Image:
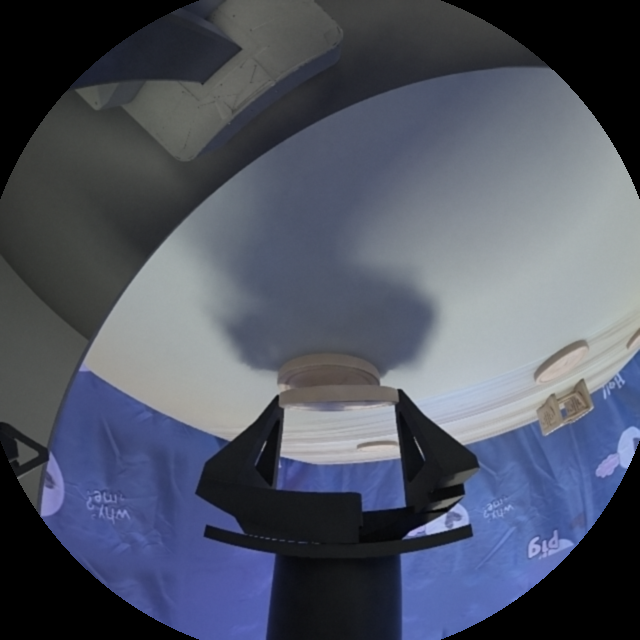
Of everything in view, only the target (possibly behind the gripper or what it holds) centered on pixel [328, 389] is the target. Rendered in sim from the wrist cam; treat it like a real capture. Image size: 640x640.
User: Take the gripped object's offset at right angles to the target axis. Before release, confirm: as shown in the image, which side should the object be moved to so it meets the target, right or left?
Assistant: Left
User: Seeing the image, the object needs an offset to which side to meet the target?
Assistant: The left
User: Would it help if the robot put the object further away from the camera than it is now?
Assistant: Yes
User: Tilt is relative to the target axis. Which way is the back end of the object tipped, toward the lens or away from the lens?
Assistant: Away from the lens
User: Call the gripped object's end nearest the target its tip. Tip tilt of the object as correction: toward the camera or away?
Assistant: As correction, the tip should be tilted 15° away from the camera.
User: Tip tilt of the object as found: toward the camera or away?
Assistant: As found, the tip is tilted 15° toward the camera.
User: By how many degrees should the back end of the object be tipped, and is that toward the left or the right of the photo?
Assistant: 2°, toward the left.
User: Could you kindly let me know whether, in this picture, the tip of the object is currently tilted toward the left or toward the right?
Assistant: The tip is tilted toward the left.
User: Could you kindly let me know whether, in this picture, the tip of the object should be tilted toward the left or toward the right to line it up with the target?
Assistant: The tip should be tilted toward the right.
